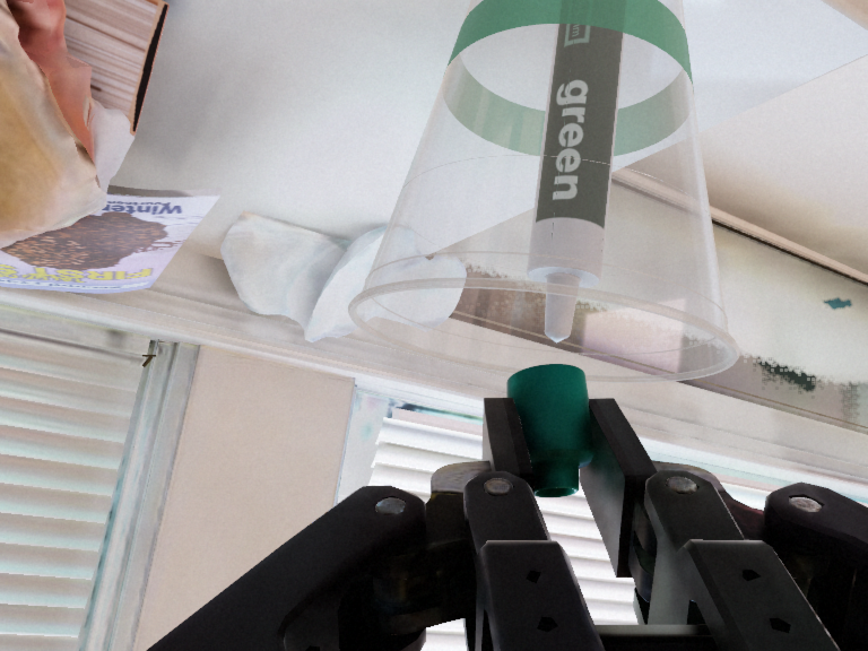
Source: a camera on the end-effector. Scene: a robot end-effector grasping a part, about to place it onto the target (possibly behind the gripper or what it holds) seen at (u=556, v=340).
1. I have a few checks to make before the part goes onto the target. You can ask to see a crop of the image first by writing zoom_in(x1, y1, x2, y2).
zoom_in(420, 240, 660, 480)
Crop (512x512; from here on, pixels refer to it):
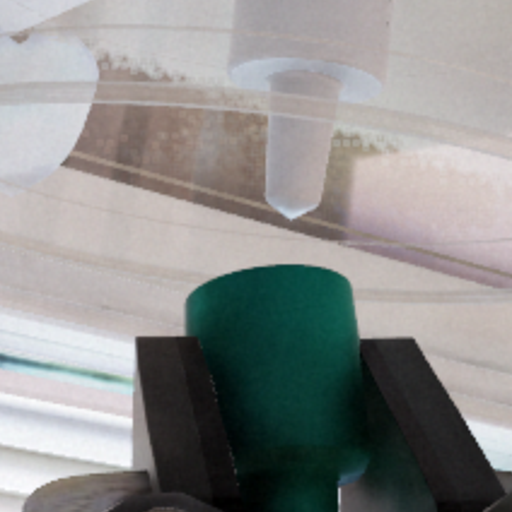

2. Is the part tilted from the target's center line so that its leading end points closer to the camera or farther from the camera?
farther

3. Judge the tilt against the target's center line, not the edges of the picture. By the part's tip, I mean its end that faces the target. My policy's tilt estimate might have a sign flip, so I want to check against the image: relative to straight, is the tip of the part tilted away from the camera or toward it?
The tip is tilted away from the camera.

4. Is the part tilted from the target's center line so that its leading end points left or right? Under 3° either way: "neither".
left

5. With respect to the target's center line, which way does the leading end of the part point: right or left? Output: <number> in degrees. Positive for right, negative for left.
-10

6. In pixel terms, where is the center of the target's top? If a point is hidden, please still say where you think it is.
(290, 214)

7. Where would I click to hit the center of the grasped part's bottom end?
(266, 292)

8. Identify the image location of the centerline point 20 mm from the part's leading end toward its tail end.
(281, 469)

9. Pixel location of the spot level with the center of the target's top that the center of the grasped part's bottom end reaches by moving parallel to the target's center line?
(275, 213)

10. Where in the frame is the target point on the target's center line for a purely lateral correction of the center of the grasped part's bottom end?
(281, 293)
